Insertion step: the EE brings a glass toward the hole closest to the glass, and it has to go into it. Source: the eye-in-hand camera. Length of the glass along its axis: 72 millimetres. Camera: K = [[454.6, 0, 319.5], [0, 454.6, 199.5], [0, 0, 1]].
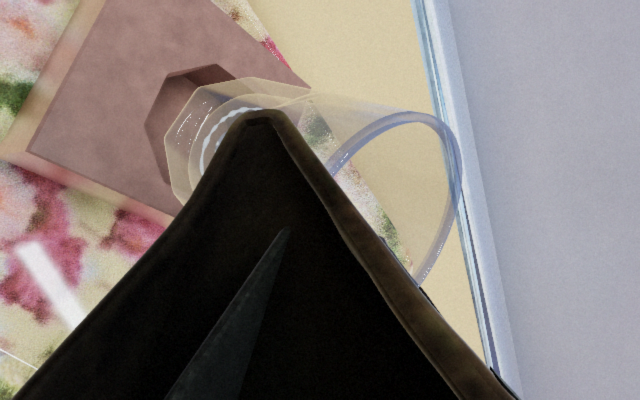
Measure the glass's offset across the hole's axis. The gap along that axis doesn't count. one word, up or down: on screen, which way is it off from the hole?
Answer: down

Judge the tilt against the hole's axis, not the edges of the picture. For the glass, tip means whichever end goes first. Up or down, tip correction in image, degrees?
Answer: Down 21°

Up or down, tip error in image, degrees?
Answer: Up 21°

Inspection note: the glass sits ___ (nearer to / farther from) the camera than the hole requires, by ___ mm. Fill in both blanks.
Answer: Nearer to, 10 mm

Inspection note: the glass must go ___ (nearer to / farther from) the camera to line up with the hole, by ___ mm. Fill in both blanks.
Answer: Farther from, 10 mm

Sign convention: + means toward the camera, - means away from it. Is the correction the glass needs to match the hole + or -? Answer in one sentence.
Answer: The correction is -.
